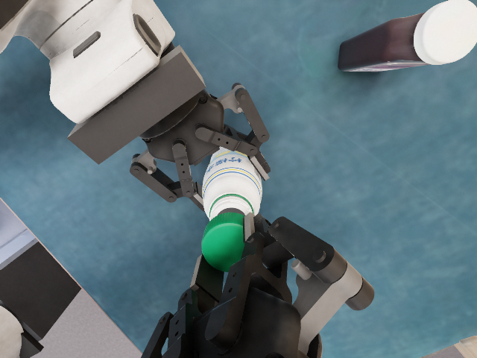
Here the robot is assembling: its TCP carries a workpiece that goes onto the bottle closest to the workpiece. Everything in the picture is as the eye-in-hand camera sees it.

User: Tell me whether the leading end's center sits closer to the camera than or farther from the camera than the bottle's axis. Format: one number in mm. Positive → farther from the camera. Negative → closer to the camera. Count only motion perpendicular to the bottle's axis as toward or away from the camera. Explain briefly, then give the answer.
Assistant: Leading end at x=231, y=237, bottle at x=231, y=222
Gap along the axis ≈ 11.4 mm
Pushed straight on, it lands at x=231, y=230
Its miss has a component of 7.3 px farther from the camera
Scale that way ≈ 1.12 px/mm
Offset = 7.3 / 1.12 = 6.5 mm
Final answer: 6.5
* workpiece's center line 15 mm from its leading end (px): x=229, y=247
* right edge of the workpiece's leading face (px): x=258, y=238
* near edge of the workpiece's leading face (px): x=231, y=211
